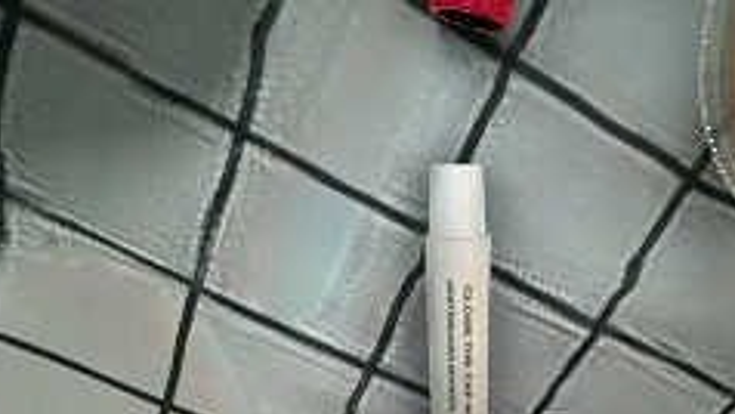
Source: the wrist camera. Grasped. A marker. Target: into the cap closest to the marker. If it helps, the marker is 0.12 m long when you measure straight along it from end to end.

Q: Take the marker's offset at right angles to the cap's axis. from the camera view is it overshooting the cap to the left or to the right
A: to the right
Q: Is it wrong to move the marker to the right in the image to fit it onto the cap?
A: Yes
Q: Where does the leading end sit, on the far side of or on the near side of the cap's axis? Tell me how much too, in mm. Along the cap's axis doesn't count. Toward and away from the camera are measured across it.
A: Hard to tell from this view: probably between 6.0 mm to the near side and 6.0 mm to the far side. I'd look again from closer, or from another side.
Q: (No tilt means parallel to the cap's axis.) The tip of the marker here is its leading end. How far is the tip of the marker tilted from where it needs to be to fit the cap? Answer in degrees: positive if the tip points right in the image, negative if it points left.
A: -12°
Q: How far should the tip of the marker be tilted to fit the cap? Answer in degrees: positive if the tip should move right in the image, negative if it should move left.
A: +12°
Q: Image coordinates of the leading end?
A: (456, 164)
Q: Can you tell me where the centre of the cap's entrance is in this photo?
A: (470, 19)
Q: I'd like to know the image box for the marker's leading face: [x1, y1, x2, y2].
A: [430, 163, 482, 165]
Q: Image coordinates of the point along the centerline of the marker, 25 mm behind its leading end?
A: (457, 283)
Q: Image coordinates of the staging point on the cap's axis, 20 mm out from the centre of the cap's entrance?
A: (450, 139)
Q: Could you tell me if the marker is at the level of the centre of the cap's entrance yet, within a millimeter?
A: No
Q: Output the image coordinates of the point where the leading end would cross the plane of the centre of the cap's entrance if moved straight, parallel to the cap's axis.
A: (481, 22)
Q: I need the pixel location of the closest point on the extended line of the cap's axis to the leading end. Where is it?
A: (446, 162)
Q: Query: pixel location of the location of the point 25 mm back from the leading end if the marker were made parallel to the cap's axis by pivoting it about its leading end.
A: (435, 281)
